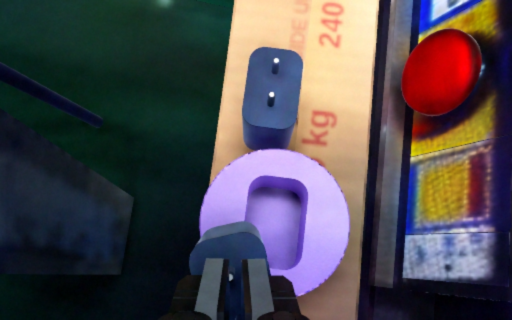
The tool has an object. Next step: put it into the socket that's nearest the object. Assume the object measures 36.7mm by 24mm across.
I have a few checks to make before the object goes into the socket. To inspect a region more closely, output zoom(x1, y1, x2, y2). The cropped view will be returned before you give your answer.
zoom(140, 50, 410, 320)
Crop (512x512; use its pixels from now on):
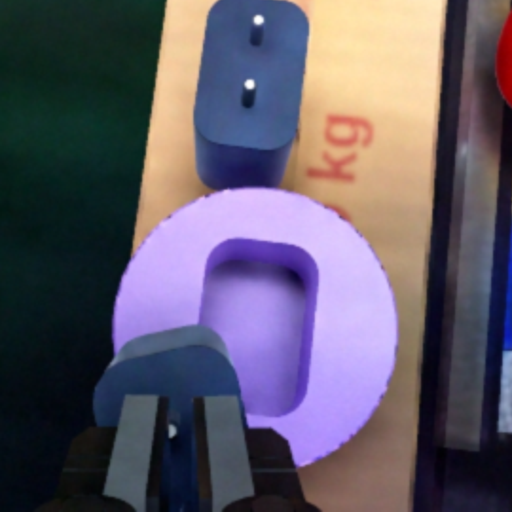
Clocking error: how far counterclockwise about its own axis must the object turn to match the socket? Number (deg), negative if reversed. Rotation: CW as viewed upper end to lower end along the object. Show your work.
Across its lower end, its midline runs from (126, 428) to (239, 403)
Matched to the socket, that would run from (125, 408) to (240, 423)
So it's rolled about 20° counterclockwise
Final answer: -20
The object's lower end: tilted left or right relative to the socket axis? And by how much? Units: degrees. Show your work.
Lower end at (183, 416)
50 mm back along its center line: (180, 467)
If it were straight, that would be at (175, 412)
The difference has a component of 5.1 px right
At about 6.24 px/mm, that's 5.1 / 6.24 = 0.8 mm
Its upper end leans asin(0.8 / 50) = 1° that way, so its lower end points left
Final answer: 1° left
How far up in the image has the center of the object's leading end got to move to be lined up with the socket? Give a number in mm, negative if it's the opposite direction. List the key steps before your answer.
Lower end at (183, 416), socket at (255, 325)
Gap along the axis ≈ 5.7 mm
Pushed straight in, it lands at (183, 416)
Its miss has a component of 90.5 px down in the image
Scale that way ≈ 4.67 px/mm
Offset = 90.5 / 4.67 = 19.4 mm
Final answer: 19.4
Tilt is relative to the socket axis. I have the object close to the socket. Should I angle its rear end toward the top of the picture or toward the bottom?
Top
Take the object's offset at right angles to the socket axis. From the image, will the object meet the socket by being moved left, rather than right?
No
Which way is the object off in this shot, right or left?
It's off to the left.
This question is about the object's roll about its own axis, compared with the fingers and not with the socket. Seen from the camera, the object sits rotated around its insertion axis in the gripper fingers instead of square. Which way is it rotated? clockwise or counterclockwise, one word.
counterclockwise
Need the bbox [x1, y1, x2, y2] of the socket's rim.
[191, 238, 319, 416]
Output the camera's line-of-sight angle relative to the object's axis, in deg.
9
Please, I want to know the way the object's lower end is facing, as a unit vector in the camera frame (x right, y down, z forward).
[-0.03, 0.04, 1.00]
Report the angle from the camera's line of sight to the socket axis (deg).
6
